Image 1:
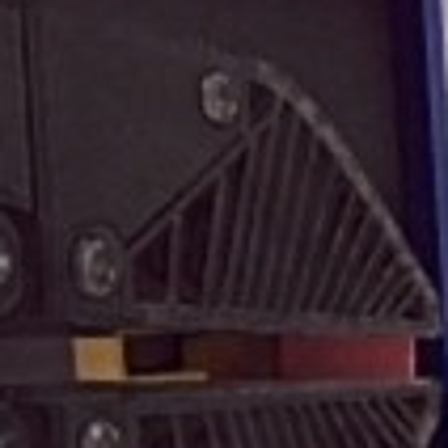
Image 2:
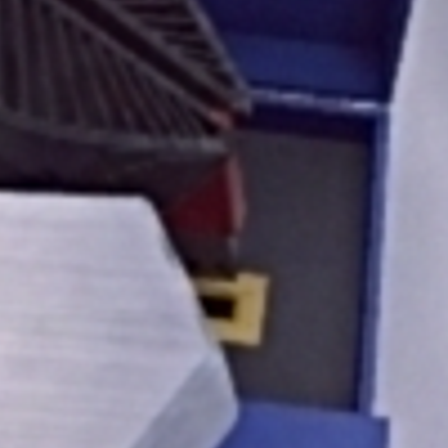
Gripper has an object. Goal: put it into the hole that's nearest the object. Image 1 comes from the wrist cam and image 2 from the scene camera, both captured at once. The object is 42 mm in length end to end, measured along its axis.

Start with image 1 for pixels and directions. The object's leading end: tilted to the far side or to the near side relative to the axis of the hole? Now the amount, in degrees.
7° to the far side

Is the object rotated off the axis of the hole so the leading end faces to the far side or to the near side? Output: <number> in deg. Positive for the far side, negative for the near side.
+7

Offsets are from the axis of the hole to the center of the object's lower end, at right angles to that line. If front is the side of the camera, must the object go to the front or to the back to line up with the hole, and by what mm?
To the front, 2 mm.

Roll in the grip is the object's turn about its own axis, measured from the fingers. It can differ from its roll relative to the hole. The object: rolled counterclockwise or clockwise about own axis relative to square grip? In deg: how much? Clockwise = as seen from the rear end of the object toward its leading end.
1° clockwise

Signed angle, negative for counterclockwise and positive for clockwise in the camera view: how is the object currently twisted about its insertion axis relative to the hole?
5°

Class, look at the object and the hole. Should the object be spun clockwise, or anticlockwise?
anticlockwise
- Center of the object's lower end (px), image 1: (228, 355)
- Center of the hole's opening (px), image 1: (176, 353)
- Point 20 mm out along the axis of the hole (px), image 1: (241, 362)
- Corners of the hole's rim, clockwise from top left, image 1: (116, 327), (227, 322), (232, 377), (123, 386)
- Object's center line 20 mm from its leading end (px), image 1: (280, 357)
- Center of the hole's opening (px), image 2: (206, 302)
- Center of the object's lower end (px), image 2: (212, 272)
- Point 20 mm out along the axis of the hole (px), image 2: (203, 251)
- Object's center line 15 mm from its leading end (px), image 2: (203, 226)
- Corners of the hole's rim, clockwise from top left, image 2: (176, 284), (240, 292), (236, 321), (171, 313)
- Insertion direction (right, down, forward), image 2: [-0.07, 0.43, 0.90]
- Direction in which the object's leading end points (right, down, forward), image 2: [0.04, 0.48, 0.87]
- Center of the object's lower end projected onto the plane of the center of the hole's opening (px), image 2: (214, 302)
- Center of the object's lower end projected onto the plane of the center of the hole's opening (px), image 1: (188, 350)

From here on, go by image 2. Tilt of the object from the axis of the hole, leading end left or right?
Right
